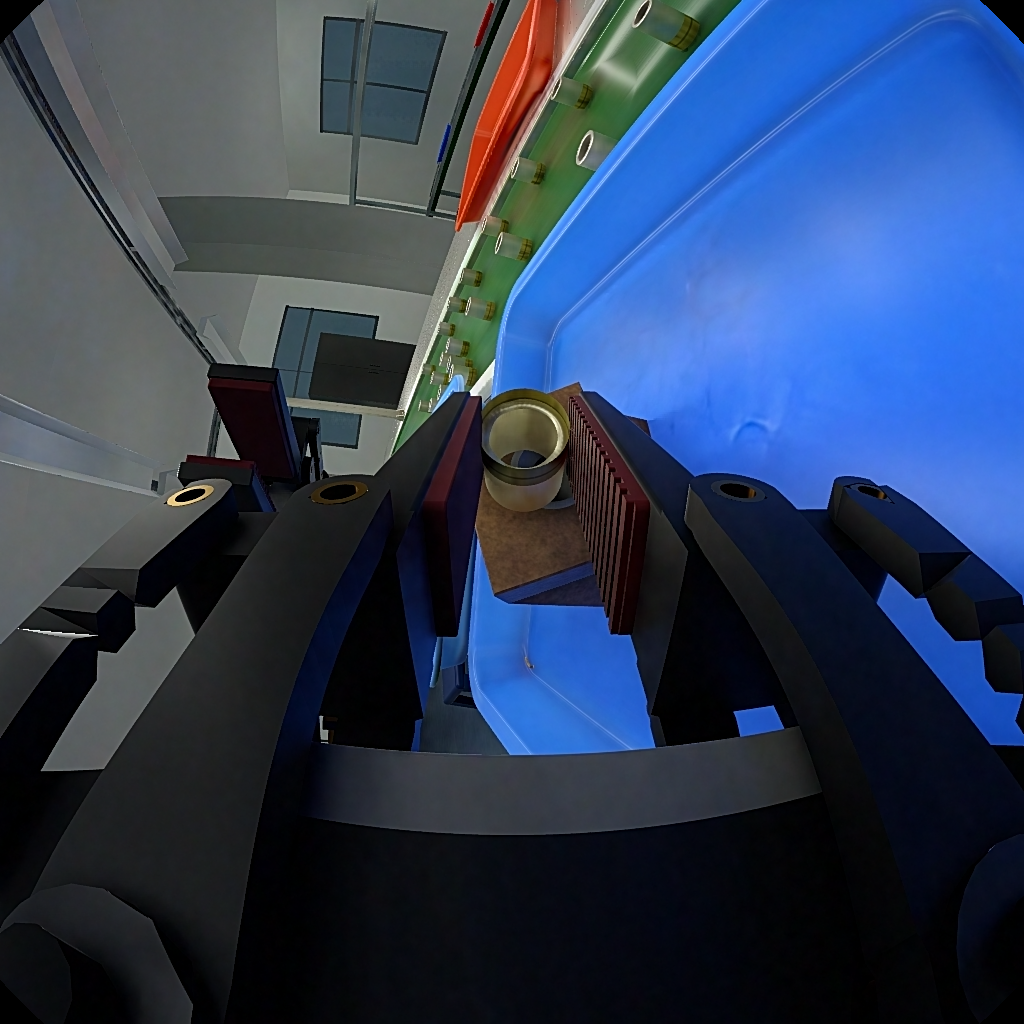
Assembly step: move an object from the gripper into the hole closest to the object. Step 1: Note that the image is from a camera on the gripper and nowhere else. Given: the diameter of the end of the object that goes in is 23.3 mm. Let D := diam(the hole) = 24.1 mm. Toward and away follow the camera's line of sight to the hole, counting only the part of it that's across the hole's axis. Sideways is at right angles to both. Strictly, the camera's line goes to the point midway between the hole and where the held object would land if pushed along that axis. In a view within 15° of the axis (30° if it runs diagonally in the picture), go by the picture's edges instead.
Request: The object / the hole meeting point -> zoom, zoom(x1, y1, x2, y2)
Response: zoom(420, 380, 660, 620)
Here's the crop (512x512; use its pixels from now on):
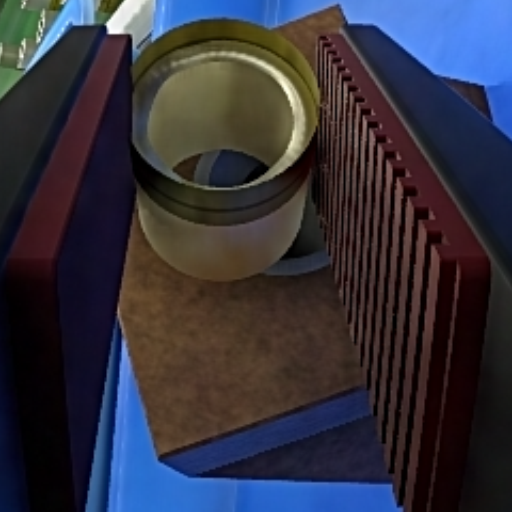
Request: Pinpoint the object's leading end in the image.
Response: (221, 204)
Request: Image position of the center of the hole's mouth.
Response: (287, 182)
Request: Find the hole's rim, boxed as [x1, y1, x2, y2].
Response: [208, 110, 367, 259]
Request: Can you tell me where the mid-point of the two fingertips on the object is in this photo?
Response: (224, 120)
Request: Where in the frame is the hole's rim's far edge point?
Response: (253, 119)
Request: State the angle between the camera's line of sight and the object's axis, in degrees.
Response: 24
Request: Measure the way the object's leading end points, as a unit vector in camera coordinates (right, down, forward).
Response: [0.02, 0.34, 0.94]
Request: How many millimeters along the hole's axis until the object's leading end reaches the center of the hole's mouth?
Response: 6.5 mm
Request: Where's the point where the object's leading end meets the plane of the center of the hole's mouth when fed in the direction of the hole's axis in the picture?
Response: (231, 221)
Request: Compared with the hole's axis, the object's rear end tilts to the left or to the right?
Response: right
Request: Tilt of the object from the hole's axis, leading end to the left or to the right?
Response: left
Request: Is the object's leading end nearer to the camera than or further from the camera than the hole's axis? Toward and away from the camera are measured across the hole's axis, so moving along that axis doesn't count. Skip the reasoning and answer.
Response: nearer
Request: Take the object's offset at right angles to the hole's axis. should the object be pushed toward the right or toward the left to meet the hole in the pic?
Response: toward the right
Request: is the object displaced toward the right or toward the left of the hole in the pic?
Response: toward the left
